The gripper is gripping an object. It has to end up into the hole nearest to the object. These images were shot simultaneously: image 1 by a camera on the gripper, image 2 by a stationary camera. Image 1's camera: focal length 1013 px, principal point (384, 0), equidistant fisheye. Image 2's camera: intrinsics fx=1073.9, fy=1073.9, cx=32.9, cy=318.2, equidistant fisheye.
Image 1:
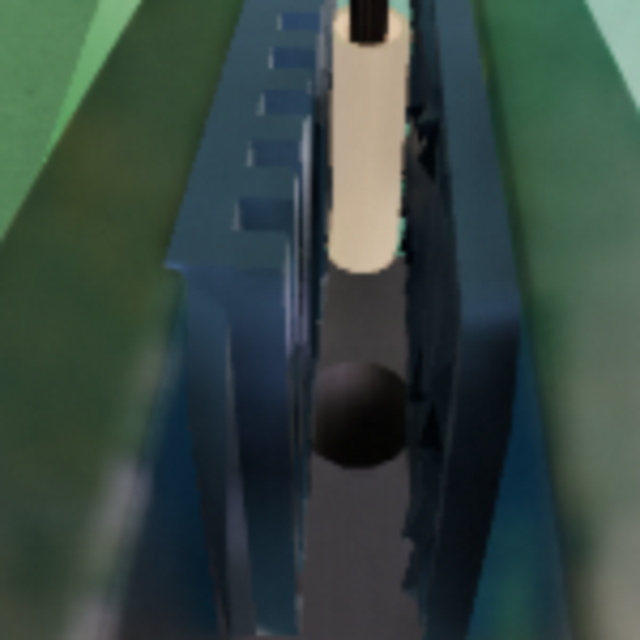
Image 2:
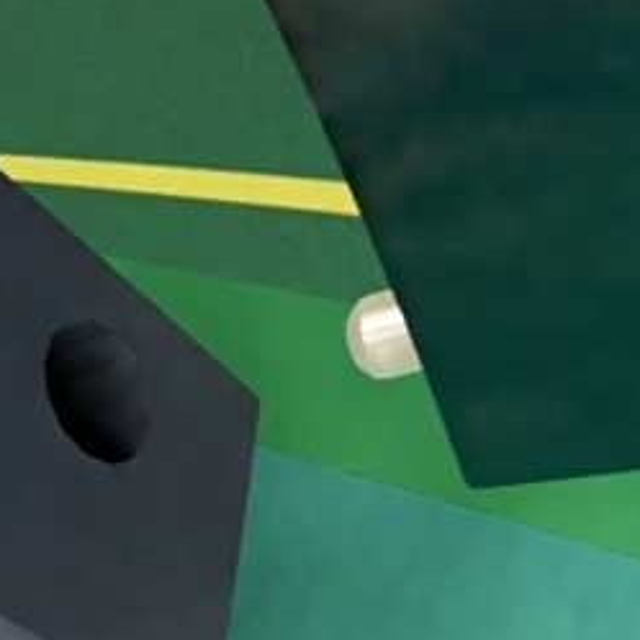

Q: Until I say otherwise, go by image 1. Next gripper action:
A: Tilt the object's back end 7° nearer to the camera, pivoting on its leading end. Move the object 4.4 mm nearer to the camera. Then slide it straight in.
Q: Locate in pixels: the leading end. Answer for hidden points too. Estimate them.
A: (361, 256)
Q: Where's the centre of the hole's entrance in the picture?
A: (358, 413)
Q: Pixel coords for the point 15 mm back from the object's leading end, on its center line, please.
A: (365, 116)
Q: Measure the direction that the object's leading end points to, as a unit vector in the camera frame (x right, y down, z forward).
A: [-0.03, 0.84, 0.54]
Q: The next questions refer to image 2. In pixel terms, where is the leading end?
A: (357, 342)
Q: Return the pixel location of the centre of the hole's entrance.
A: (100, 390)
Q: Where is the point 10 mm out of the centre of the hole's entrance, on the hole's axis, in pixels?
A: (202, 351)
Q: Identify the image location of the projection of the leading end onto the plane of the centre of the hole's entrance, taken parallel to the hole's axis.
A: (137, 419)
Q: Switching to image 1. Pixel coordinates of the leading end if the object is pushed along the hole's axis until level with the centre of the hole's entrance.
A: (359, 374)
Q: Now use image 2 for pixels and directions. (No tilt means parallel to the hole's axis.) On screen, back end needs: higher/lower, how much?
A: Higher, 5°
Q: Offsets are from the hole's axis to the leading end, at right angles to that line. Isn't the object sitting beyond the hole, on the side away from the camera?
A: Yes
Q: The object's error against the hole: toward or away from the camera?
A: Away
